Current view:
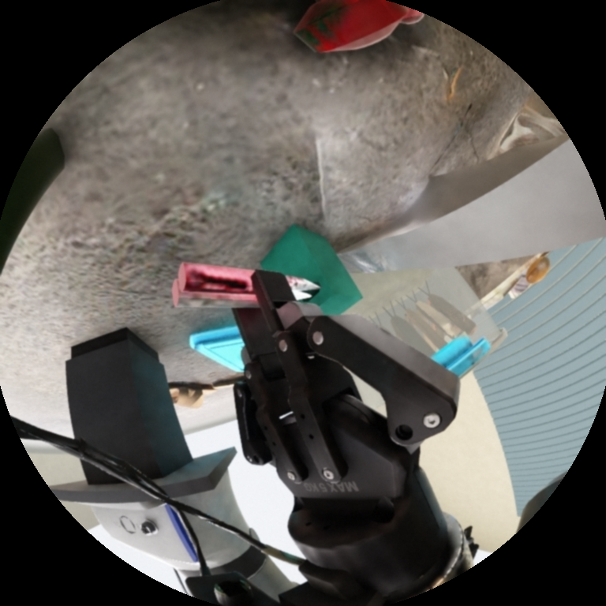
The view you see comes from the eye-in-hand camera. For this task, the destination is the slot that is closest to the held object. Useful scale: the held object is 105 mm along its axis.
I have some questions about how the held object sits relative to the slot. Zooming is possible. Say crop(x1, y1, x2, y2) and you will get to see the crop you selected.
crop(200, 210, 360, 370)
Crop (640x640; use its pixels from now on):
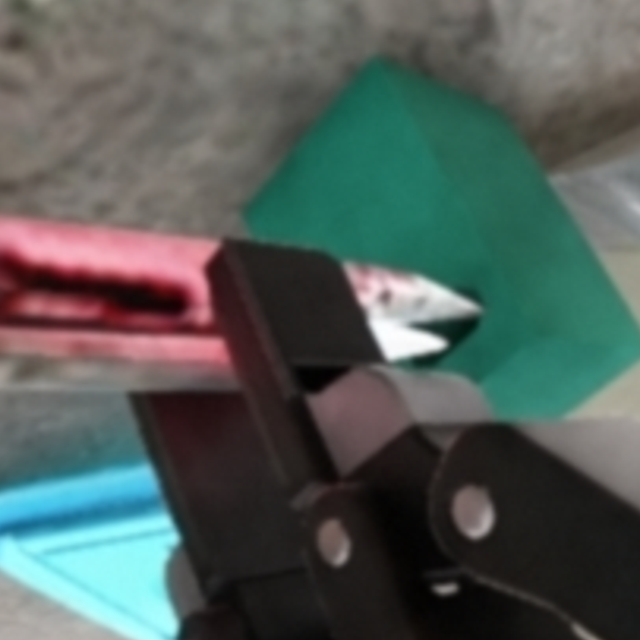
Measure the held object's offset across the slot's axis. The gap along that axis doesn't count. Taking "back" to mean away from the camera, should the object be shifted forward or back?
back
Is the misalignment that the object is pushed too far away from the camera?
No
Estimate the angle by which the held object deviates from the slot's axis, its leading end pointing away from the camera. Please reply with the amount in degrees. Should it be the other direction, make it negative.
0
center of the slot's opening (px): [444, 328]
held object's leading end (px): [464, 328]
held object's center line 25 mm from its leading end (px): [377, 320]
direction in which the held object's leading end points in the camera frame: [0.65, 0.01, 0.76]
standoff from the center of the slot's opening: 3 mm
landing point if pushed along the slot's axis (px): [474, 329]
